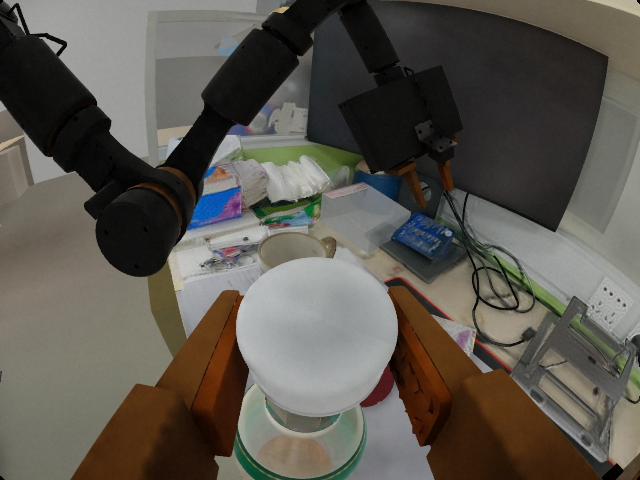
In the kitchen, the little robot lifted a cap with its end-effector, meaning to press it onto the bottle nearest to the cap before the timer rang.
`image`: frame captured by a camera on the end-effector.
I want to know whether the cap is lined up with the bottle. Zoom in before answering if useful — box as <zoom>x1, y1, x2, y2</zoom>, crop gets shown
<zoom>250, 220, 510, 480</zoom>
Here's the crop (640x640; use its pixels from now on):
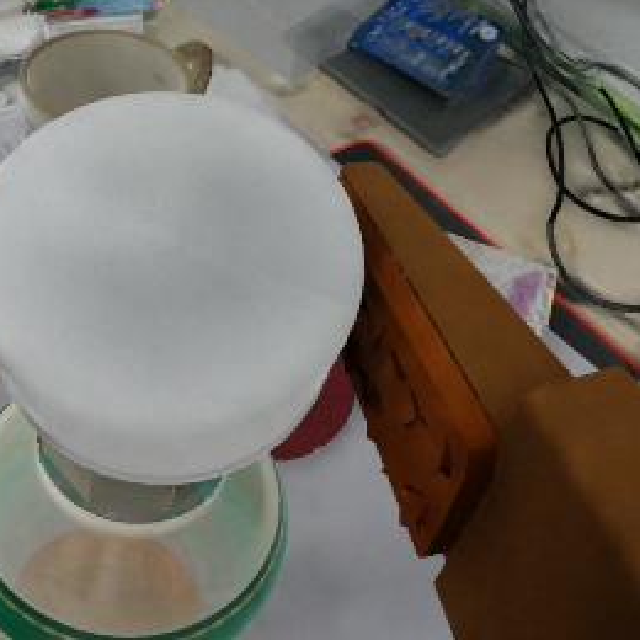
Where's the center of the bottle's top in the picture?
[139, 406]
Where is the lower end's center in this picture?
[164, 321]
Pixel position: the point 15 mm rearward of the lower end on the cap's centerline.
[165, 241]
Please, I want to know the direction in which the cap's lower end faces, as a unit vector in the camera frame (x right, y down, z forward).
[-0.02, 0.72, 0.69]
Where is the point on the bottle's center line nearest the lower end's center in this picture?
[160, 283]
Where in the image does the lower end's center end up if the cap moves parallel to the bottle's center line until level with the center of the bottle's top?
[141, 437]
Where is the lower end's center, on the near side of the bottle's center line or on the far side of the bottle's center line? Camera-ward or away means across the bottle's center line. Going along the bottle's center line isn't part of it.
Near side
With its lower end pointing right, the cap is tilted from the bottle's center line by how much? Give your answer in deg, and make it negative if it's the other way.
3.9
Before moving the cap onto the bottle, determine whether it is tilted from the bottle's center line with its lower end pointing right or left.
Right
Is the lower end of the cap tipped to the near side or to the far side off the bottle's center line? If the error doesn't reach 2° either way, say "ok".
Far side
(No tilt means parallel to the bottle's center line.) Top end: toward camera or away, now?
toward
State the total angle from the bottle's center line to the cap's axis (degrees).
12.3°
